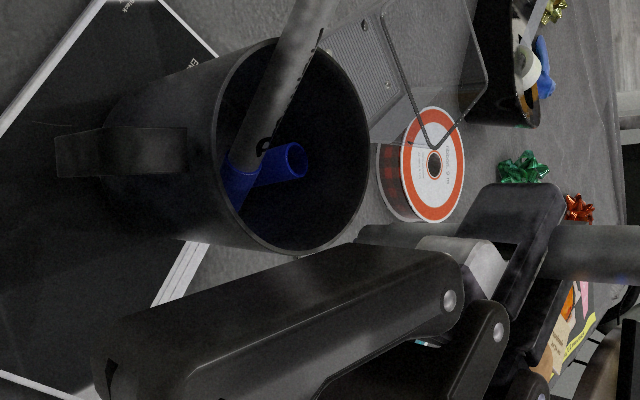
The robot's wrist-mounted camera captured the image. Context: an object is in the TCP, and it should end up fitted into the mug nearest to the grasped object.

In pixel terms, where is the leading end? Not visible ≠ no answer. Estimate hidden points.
(354, 242)
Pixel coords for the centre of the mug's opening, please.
(302, 147)
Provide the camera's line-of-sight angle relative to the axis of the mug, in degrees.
43.9°
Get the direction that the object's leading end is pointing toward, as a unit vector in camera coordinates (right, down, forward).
[-0.66, 0.03, 0.75]
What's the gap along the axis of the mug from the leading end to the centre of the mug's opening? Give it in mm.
26.7 mm
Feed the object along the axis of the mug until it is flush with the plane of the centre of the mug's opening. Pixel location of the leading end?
(300, 238)
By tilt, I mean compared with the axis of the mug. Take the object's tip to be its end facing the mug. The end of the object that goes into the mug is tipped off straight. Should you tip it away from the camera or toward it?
toward
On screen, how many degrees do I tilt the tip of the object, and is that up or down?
1.9°, up
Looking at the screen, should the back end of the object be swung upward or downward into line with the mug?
downward
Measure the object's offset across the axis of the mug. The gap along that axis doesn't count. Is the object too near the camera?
Yes
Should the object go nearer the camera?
No
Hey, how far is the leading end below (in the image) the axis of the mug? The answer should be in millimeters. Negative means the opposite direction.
+34.5
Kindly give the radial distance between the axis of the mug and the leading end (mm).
34.6 mm
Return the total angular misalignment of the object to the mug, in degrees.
4.2°
